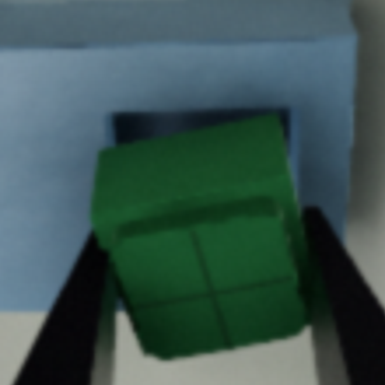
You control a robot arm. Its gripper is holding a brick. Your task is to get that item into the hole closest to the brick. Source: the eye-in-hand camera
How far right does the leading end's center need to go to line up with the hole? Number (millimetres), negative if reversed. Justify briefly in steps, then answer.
Leading end at (207, 205), hole at (204, 191)
Gap along the axis ≈ 7.0 mm
Pushed straight in, it lands at (206, 183)
Its miss has a component of 2.1 px right
Scale that way ≈ 5.4 px/mm
Offset = 2.1 / 5.4 = 0.4 mm
Answer: -0.4

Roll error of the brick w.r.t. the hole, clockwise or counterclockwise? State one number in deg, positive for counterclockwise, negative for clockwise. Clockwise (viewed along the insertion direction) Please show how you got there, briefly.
Across its leading end, its midline runs from (122, 222) to (294, 187)
Matched to the hole, that would run from (119, 208) to (296, 201)
So it's rolled about 11° counterclockwise
Answer: 11

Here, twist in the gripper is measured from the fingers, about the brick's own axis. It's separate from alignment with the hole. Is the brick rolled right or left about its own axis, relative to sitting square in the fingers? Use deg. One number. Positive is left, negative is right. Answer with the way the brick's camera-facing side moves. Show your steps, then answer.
Across its leading end, its midline runs from (122, 222) to (294, 187)
Square in the fingers, that would run from (118, 206) to (296, 203)
So it's rolled about 13° left
Answer: 13

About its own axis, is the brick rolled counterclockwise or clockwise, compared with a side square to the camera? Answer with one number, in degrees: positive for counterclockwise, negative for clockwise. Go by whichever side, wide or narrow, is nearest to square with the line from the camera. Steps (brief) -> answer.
Across its leading end, its midline runs from (122, 222) to (294, 187)
Square to the camera, that would run from (119, 208) to (296, 200)
So it's rolled about 11° counterclockwise
Answer: 11

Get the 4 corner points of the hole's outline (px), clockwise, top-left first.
(103, 112), (300, 106), (295, 258), (119, 266)

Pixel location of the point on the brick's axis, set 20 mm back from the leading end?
(211, 277)

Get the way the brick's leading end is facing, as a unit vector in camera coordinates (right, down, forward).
[-0.10, -0.39, 0.92]

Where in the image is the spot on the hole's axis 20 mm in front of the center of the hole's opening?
(208, 259)

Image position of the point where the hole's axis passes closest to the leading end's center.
(206, 213)

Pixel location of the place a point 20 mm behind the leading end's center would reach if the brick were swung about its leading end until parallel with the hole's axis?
(212, 278)
